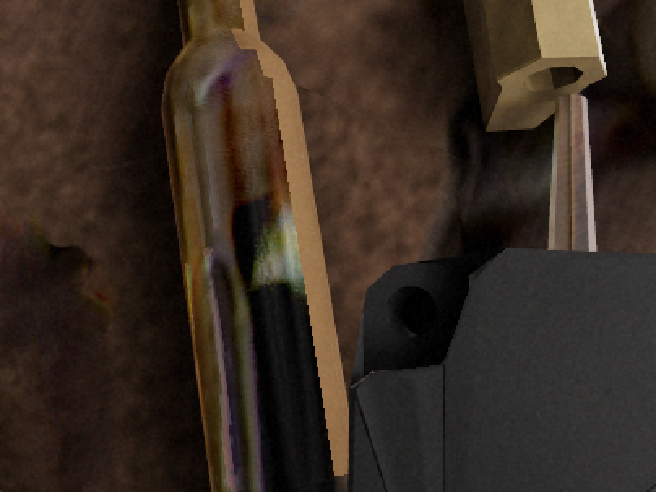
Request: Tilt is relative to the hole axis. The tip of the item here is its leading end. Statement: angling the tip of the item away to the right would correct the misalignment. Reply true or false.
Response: false
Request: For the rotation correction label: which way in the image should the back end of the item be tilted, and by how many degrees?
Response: Right, 9.6°
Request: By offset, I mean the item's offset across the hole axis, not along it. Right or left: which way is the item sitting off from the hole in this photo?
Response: right
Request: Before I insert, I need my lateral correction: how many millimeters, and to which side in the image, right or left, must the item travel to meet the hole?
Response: 3 mm, left
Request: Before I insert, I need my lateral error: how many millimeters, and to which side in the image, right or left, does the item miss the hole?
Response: 3 mm, right
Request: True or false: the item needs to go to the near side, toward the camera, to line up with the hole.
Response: True
